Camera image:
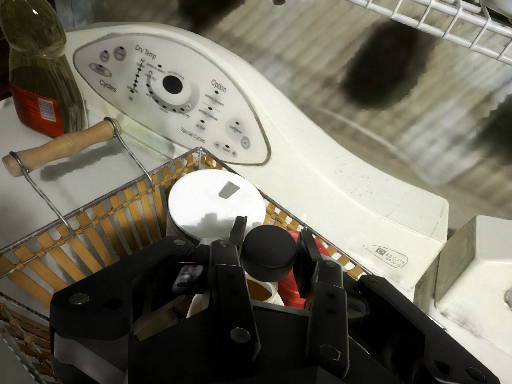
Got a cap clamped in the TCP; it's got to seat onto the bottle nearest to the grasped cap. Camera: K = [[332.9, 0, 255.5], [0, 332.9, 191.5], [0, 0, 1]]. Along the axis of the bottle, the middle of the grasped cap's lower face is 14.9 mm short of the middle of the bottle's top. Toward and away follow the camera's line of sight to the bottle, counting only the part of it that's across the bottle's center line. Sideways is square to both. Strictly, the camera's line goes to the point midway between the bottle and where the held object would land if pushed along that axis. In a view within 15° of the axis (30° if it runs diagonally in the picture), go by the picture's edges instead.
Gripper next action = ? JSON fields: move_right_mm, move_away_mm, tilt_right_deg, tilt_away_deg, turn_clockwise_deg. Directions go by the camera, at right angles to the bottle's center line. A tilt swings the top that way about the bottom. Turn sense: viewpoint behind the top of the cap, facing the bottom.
{"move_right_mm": 0.4, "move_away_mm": -6.8, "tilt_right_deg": 6, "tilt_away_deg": 1, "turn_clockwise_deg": 0}

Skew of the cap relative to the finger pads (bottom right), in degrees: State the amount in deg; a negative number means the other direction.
1
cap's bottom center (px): (266, 259)
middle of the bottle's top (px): (256, 282)
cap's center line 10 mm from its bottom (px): (270, 248)
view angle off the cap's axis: 36°
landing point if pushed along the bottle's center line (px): (260, 272)
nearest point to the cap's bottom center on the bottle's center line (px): (263, 268)
